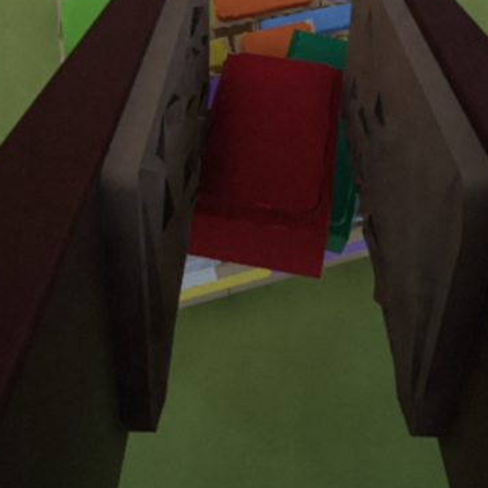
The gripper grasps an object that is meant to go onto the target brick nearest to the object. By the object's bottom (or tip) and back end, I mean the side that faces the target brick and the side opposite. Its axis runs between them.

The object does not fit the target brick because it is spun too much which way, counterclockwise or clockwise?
counterclockwise
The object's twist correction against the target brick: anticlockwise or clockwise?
The twist correction is clockwise.
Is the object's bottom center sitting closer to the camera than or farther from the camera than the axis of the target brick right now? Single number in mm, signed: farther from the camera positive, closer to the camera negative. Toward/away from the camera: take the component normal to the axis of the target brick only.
-13.4
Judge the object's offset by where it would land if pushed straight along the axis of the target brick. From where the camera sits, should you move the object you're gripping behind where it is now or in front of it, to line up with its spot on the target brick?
Behind
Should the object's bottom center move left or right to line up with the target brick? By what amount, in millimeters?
5.7 mm right
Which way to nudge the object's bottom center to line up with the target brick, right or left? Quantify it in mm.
5.7 mm right
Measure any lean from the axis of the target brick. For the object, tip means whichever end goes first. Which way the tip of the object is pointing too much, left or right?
It points too much to the right.
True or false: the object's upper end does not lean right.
true
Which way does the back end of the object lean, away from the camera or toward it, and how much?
Away from the camera, 14 degrees.
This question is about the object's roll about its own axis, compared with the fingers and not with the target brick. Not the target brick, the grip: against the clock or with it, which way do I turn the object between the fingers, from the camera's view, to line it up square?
against
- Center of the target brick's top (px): (319, 117)
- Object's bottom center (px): (268, 177)
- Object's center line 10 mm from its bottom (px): (270, 129)
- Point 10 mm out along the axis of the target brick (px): (326, 87)
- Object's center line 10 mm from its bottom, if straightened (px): (270, 148)
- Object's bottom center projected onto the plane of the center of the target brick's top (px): (267, 197)
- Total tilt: 15 deg
